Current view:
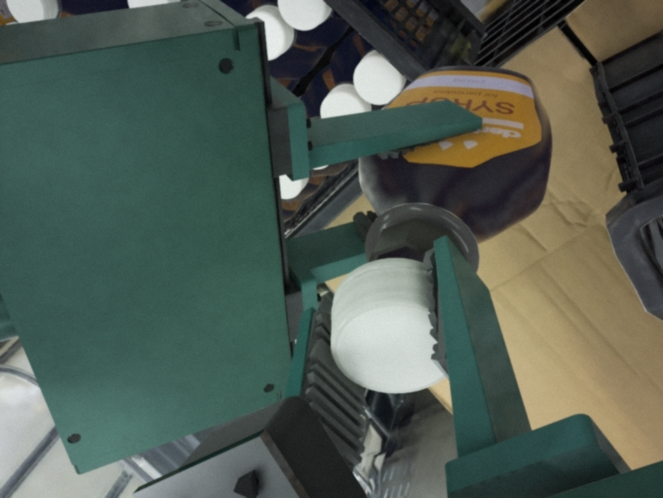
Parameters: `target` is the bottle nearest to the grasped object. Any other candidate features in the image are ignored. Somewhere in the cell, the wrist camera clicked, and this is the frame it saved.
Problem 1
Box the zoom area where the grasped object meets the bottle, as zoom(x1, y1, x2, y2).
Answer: zoom(290, 170, 490, 370)
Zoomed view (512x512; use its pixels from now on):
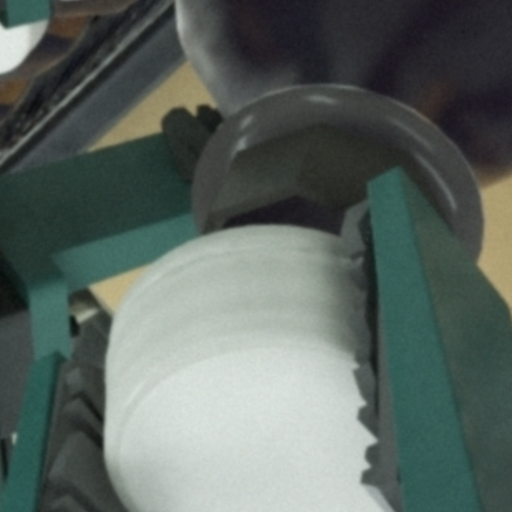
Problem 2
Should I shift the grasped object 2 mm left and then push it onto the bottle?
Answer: No. That move goes the wrong way. Tilt the grasped object's tail end 15° left, pivoting on its leading end. Move the grasped object 2 mm right. Then push it straight on.
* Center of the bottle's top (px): x=307, y=293
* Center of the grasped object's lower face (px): x=266, y=347
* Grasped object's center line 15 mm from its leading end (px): x=270, y=438
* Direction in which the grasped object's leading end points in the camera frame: [0.05, -0.59, 0.80]
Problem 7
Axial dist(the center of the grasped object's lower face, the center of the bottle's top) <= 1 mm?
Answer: No
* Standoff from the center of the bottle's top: 12 mm
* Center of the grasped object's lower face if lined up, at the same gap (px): x=285, y=354
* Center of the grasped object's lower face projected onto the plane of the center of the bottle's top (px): x=290, y=287
